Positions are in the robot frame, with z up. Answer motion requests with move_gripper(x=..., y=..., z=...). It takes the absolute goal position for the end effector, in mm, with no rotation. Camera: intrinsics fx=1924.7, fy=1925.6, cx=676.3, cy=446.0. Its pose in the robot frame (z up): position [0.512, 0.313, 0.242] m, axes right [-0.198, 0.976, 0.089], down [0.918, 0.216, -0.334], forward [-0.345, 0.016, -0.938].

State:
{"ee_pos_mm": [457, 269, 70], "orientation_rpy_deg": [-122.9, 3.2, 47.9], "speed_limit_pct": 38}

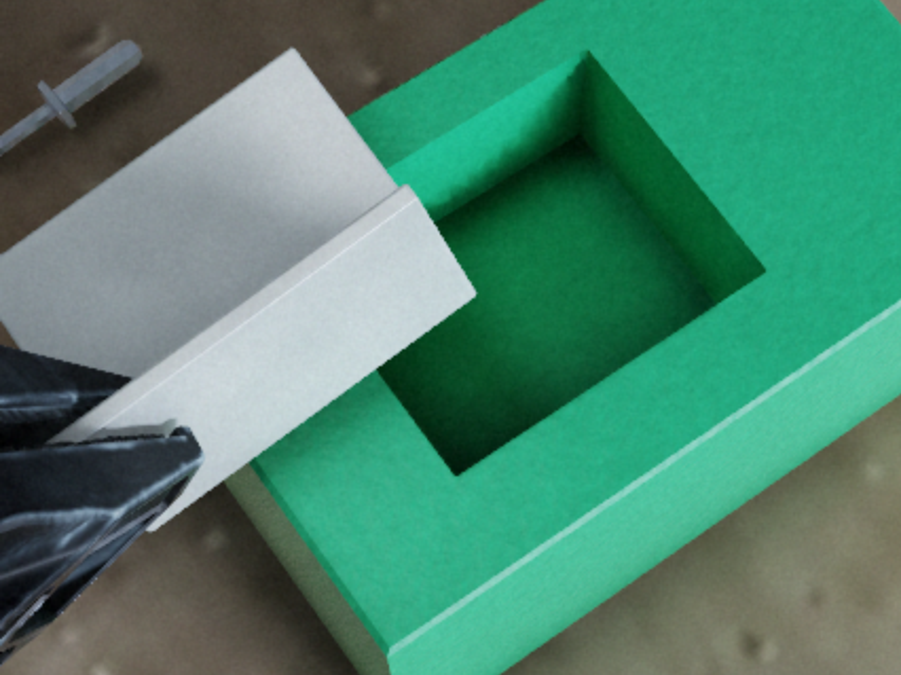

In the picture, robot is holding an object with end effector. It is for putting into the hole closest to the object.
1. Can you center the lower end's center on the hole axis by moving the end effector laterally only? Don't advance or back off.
move_gripper(x=442, y=298, z=70)
